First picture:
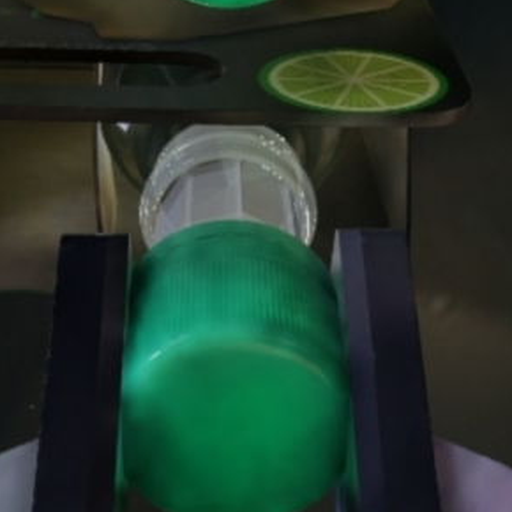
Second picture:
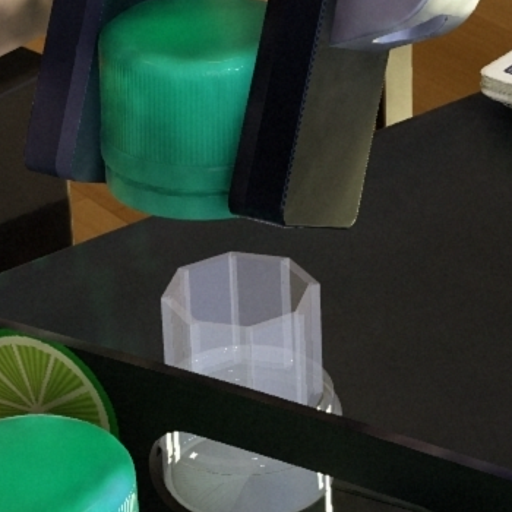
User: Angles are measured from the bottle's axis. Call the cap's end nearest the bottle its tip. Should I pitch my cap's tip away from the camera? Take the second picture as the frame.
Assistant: Yes.
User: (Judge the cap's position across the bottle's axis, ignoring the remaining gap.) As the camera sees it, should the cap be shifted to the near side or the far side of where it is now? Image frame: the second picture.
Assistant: the far side
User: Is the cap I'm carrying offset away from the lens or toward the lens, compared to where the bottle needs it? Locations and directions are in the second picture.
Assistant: It's offset toward the lens.
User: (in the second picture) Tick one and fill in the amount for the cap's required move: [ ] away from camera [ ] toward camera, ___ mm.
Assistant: Away from camera, 6.6 mm
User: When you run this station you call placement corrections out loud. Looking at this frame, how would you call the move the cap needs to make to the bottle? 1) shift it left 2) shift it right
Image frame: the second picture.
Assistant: 2
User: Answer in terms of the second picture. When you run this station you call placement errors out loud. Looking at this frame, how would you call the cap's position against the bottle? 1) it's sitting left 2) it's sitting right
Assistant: 1
